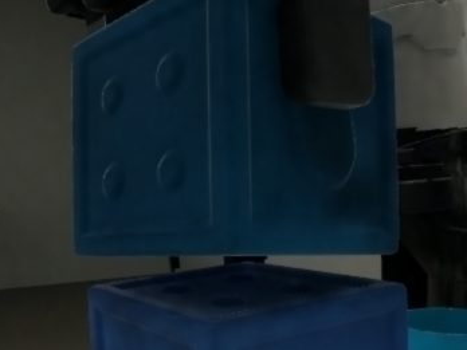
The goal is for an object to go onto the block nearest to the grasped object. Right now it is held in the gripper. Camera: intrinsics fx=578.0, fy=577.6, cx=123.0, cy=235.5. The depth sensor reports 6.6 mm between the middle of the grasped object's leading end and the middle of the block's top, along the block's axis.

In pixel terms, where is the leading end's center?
(228, 256)

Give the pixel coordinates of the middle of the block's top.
(233, 283)

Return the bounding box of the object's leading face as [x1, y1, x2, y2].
[71, 255, 402, 257]

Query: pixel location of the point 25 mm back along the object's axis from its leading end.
(227, 151)

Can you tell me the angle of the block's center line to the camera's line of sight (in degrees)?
79

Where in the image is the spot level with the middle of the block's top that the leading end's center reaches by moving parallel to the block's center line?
(230, 283)

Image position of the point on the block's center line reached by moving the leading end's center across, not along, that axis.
(232, 256)

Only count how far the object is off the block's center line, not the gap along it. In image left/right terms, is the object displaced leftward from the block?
Yes

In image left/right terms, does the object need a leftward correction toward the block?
No

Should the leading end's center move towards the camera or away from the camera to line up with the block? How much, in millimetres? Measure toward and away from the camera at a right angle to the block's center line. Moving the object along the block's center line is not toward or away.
0.1 mm towards

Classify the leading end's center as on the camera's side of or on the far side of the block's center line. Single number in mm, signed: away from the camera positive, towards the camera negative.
0.1

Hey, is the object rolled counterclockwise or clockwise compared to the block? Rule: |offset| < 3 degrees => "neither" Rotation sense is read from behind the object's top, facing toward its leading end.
counterclockwise

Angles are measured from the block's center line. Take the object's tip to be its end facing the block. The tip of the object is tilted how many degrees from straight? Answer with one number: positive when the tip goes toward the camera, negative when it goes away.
+8°

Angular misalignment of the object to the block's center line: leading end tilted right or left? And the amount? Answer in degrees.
2 degrees left

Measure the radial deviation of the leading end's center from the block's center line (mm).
0.9
